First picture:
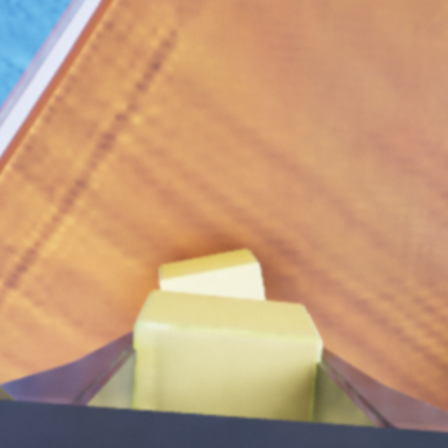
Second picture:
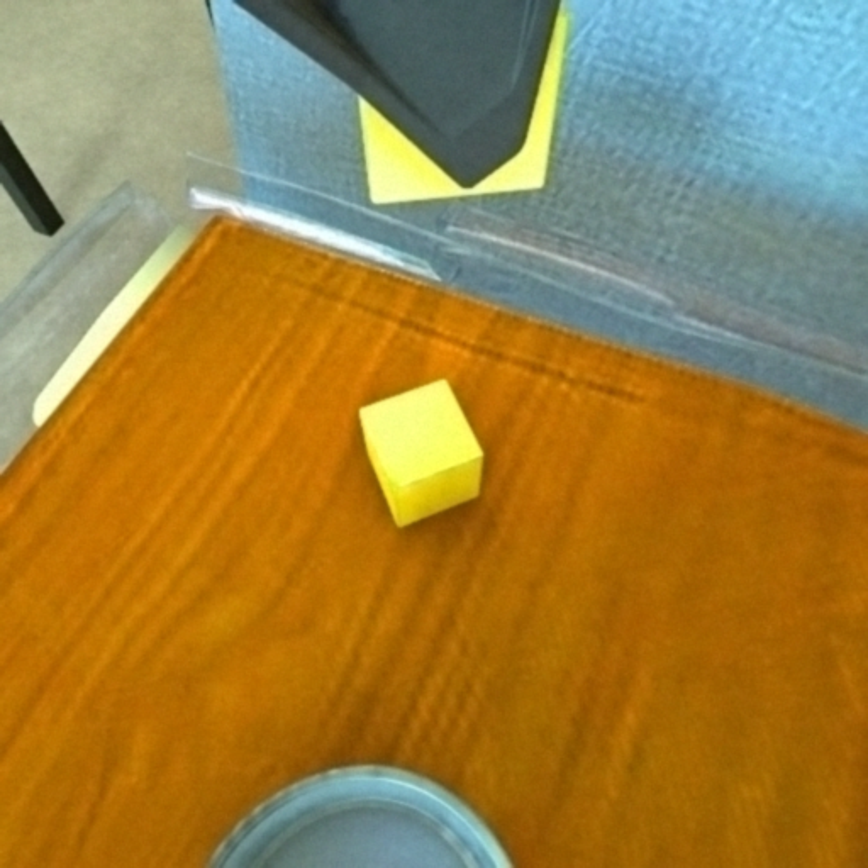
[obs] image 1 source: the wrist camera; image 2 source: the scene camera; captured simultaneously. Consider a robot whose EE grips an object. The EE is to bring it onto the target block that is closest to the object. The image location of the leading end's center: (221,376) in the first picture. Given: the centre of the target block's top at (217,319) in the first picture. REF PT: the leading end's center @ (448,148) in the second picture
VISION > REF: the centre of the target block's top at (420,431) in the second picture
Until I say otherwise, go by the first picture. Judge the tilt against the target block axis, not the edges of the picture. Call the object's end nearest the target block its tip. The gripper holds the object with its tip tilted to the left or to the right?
The tip is tilted to the right.

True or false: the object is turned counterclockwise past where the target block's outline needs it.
False

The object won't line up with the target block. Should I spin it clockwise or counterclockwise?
Spin it 15° counterclockwise.

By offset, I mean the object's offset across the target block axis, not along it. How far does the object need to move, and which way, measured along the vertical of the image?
9.5 mm toward the bottom

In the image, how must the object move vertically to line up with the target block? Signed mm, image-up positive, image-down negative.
-9.5 mm

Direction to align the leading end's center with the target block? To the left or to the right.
Right

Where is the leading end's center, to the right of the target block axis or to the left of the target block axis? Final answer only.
Left

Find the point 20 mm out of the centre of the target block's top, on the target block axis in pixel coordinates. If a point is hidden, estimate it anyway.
(223,335)

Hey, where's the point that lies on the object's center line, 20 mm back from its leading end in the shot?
(221,408)

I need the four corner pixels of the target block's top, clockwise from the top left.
(158,280), (259,260), (275,356), (177,375)

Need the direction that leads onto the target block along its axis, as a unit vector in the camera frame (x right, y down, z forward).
[-0.07, -0.25, 0.97]

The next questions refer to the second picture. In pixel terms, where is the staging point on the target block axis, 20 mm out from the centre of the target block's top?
(417,394)

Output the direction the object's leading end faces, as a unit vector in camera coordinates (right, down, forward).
[0.01, 0.55, 0.83]

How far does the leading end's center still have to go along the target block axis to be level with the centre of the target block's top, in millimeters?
92.6 mm

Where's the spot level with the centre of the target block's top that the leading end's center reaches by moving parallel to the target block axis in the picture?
(446,407)

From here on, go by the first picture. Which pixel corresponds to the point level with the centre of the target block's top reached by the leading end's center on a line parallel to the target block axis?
(196,287)
